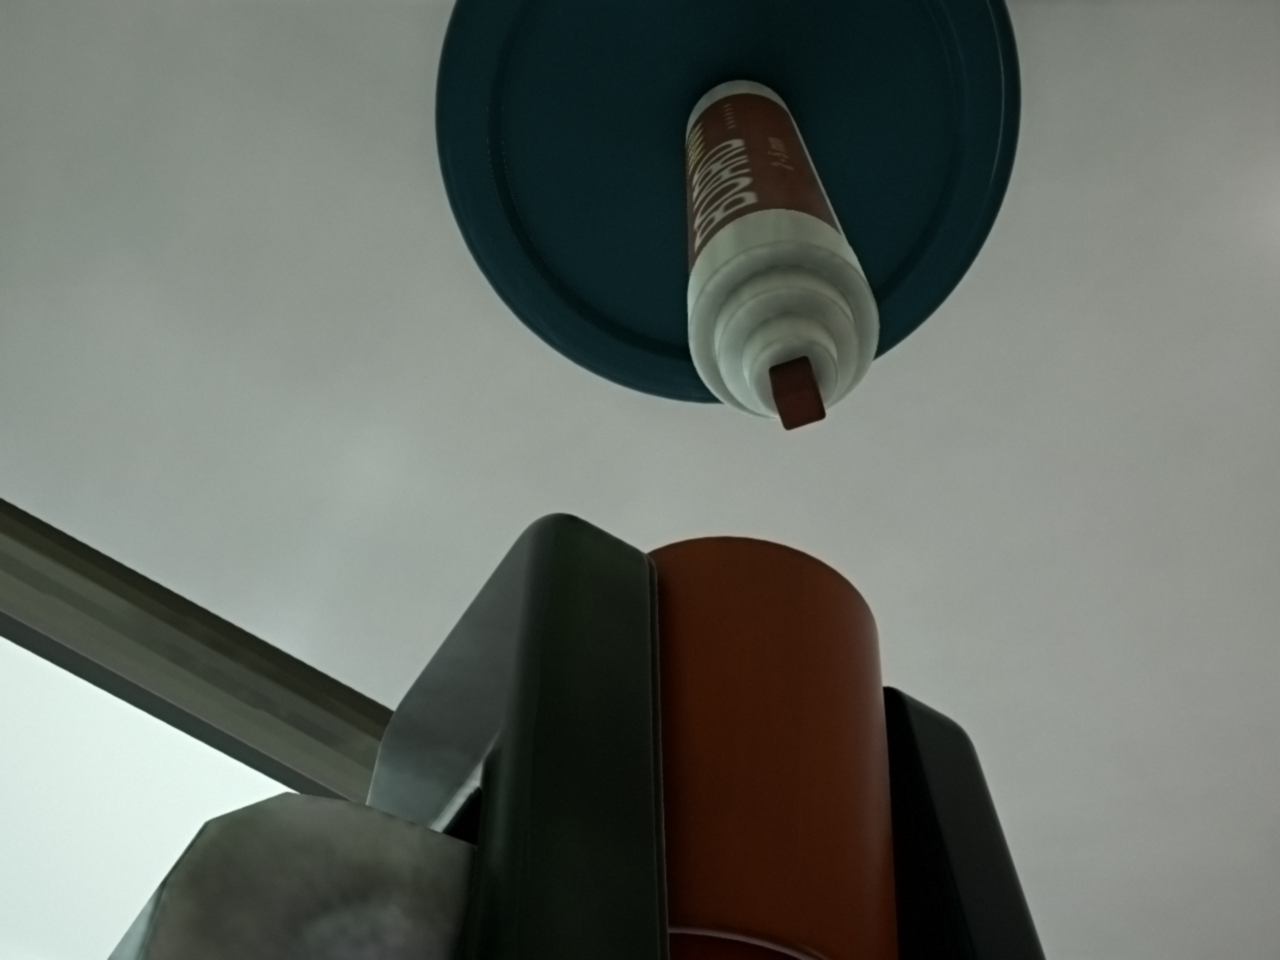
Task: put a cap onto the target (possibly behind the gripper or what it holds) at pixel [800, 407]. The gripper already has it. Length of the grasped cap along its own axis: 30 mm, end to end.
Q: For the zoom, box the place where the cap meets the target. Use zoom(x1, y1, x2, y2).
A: zoom(350, 220, 1090, 960)
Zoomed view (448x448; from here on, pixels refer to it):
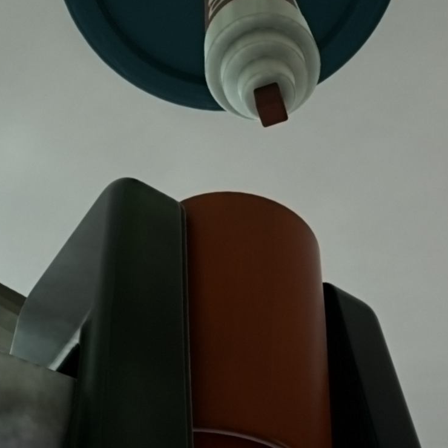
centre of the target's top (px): (272, 113)
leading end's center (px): (233, 251)
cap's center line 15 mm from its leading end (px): (221, 374)
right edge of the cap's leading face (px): (320, 249)
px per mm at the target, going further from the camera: 6.8
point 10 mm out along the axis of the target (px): (279, 145)
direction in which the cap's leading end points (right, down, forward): [0.12, -0.65, 0.75]
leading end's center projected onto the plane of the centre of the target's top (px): (224, 143)
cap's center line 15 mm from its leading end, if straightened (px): (240, 346)

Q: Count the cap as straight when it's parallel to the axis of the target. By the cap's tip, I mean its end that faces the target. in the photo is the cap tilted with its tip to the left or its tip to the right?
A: right

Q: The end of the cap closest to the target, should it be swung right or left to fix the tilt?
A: It should be swung left.

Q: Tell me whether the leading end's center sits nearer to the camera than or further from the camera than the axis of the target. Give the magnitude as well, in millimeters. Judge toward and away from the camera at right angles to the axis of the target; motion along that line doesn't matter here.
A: 3.3 mm further

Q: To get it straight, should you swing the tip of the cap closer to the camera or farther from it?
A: farther

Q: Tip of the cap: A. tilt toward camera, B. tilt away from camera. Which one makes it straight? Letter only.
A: B
